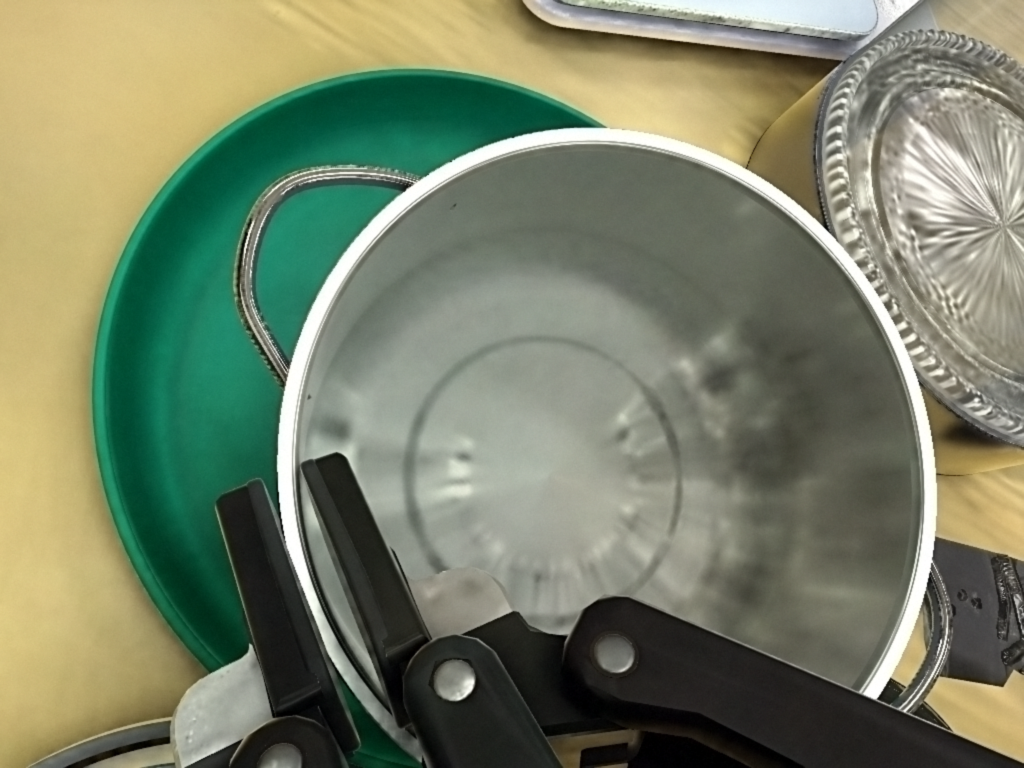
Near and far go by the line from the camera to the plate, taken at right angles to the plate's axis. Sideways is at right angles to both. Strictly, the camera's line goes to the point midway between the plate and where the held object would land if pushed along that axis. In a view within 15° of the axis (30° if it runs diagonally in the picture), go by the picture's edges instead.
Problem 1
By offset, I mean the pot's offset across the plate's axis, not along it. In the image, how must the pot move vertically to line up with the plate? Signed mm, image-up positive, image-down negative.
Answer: +25.5 mm
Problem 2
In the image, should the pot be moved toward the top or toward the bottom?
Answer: Top
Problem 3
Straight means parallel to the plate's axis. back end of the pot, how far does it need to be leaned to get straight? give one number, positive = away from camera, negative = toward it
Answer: +9°
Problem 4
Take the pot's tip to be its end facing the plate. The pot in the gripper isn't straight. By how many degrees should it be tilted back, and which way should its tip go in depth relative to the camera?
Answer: 9°, tip toward the camera
